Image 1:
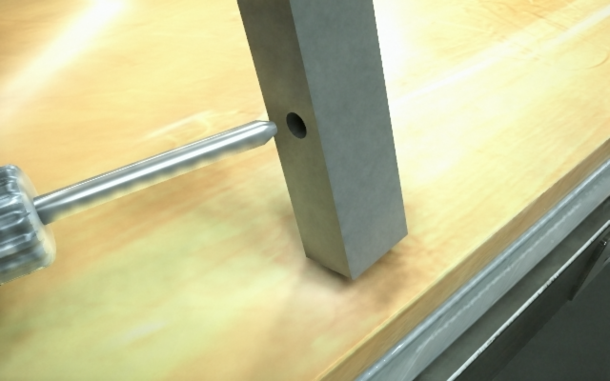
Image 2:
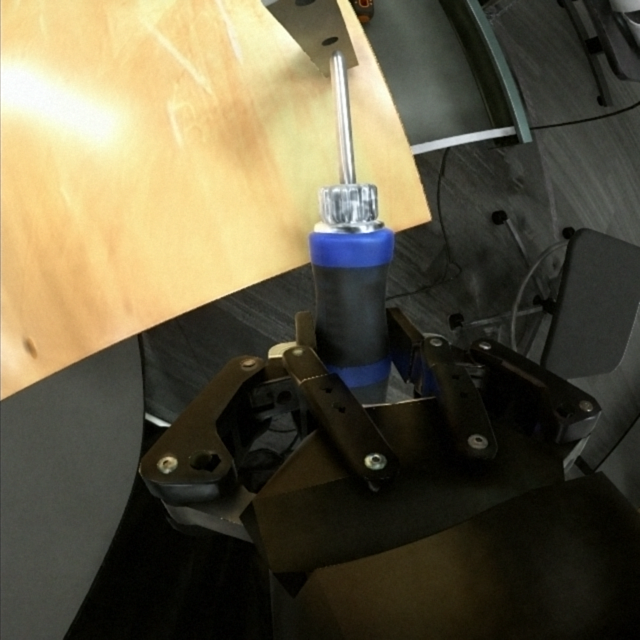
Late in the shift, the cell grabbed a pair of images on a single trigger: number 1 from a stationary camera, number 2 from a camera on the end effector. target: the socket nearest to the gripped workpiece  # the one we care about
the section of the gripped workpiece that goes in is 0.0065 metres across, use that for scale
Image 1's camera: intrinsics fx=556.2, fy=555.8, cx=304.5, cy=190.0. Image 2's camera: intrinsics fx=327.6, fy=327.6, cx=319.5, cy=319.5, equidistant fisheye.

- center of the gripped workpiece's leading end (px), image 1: (274, 127)
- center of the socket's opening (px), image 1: (296, 125)
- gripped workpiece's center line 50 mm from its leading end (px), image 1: (71, 198)
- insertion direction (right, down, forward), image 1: [0.71, -0.48, 0.51]
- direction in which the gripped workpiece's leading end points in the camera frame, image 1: [0.90, -0.35, 0.28]
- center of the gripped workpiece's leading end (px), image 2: (337, 51)
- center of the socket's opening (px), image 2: (329, 41)
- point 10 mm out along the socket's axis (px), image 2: (339, 60)
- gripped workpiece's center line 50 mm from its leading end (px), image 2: (345, 166)
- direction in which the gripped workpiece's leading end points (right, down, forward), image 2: [-0.07, -0.91, -0.42]
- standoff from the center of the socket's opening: 0.70 cm
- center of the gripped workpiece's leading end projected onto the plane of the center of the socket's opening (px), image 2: (330, 38)
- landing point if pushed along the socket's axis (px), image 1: (295, 115)

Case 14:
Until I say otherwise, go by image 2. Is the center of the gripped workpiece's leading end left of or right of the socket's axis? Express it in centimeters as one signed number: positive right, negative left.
0.06

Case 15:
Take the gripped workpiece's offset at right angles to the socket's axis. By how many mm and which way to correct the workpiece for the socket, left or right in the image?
0.6 mm left

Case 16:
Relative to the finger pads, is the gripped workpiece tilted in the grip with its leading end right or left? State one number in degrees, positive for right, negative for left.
-3

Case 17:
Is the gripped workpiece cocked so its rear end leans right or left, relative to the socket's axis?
left

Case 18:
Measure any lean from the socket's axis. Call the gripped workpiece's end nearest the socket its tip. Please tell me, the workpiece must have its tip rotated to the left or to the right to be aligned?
To the left.

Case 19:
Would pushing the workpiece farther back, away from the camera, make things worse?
No

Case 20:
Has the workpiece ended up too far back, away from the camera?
No

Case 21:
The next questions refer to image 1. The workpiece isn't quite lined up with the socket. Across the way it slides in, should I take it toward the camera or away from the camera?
away

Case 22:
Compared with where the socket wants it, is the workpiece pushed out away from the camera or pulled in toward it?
Pulled in
